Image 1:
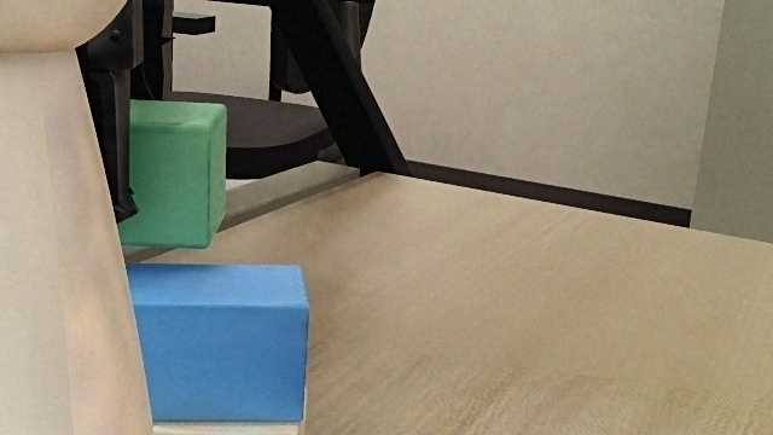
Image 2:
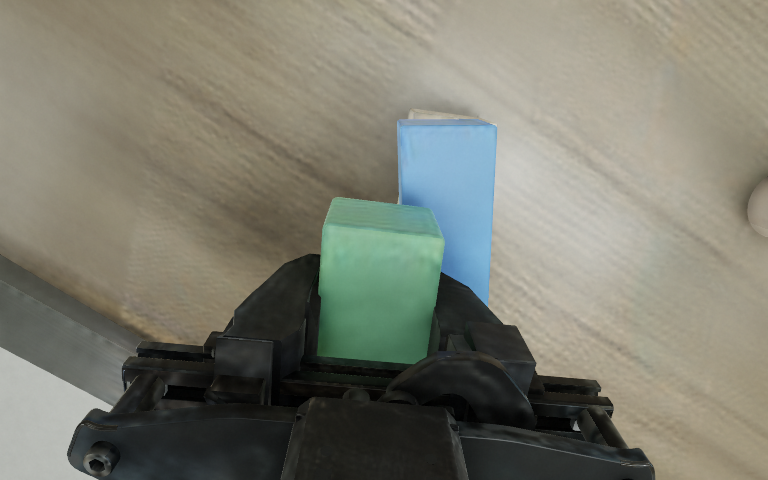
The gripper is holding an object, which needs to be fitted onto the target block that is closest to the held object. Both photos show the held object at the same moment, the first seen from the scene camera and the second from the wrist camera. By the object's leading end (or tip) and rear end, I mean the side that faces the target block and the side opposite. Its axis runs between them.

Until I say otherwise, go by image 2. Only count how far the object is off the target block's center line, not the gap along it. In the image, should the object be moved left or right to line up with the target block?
Right

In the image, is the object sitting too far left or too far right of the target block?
Left

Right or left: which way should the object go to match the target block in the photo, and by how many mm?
Right, 26.2 mm

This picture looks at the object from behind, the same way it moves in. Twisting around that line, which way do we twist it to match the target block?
Counterclockwise.

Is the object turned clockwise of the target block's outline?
Yes.

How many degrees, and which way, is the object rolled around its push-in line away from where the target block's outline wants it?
8° clockwise.

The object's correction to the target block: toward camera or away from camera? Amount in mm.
Toward camera, 16.1 mm.
